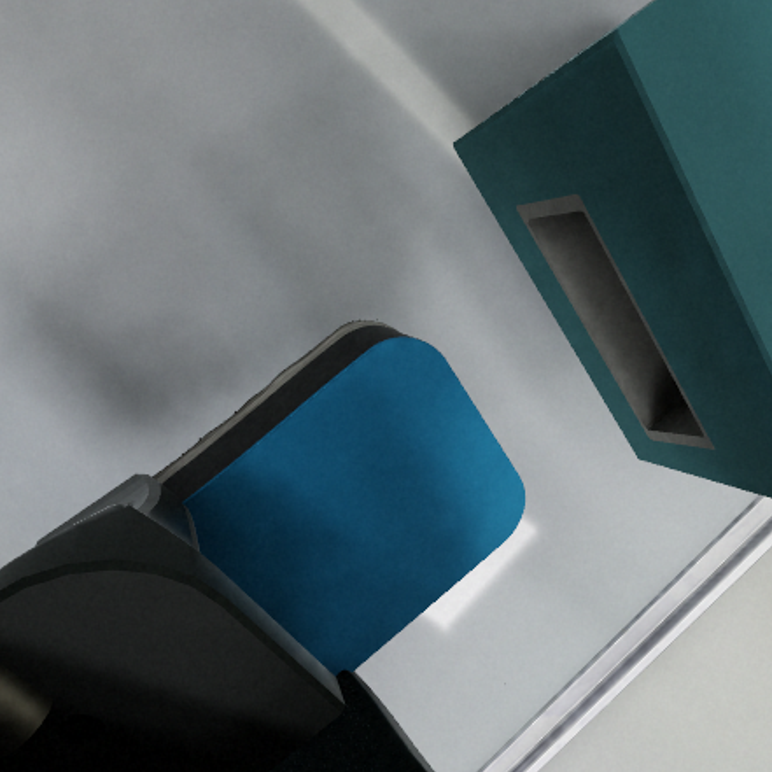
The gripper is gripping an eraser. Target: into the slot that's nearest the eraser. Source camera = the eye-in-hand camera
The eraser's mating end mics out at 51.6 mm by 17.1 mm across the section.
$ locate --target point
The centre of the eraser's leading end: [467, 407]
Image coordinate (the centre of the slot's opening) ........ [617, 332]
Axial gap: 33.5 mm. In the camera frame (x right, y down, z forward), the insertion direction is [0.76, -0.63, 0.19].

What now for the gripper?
Twist the eraser 9.6° anticlockwise, as seen from its rear end. Shift the eraser 7.3 mm toward the bottom of the picture and 1.7 mm toward the viewer. Then guide it straight in.
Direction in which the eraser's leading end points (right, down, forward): [0.76, -0.63, 0.17]
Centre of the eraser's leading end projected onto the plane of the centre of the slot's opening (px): [591, 306]
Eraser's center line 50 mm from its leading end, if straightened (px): [259, 578]
